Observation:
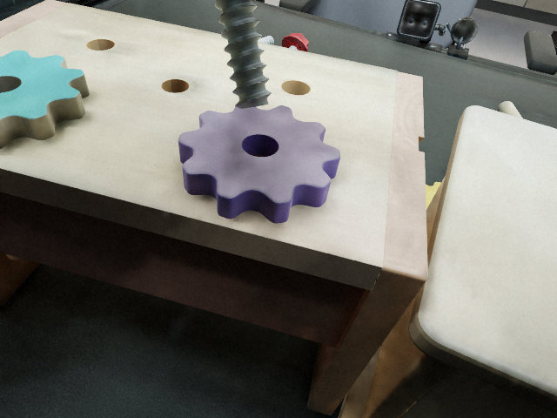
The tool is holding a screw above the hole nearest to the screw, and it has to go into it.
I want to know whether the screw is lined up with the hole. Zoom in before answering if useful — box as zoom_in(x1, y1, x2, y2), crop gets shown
zoom_in(120, 0, 360, 240)
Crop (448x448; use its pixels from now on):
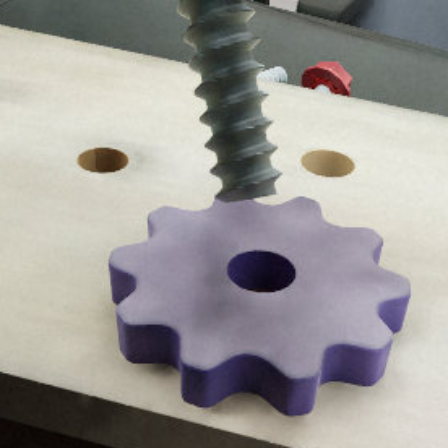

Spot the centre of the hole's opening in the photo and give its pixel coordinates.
[261, 270]

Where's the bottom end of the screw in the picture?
[247, 199]

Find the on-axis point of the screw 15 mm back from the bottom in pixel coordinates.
[229, 103]

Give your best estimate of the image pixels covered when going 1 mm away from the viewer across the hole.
3.5

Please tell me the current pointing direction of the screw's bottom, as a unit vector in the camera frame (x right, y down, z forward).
[0.17, 0.94, 0.29]

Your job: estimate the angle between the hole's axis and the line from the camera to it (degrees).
53

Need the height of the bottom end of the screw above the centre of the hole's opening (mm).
12

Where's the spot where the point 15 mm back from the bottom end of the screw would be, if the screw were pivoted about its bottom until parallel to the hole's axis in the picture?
[252, 111]

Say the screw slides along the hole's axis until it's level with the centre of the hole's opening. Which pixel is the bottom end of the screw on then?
[244, 260]

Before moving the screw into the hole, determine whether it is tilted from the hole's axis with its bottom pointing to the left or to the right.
right

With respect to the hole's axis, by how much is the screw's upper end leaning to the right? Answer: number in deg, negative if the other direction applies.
-15

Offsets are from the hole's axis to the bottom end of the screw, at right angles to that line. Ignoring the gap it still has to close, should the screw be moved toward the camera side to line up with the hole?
Yes

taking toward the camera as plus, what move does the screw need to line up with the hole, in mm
+2 mm

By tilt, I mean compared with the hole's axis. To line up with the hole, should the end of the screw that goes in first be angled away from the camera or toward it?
away

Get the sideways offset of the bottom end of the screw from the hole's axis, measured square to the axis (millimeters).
4
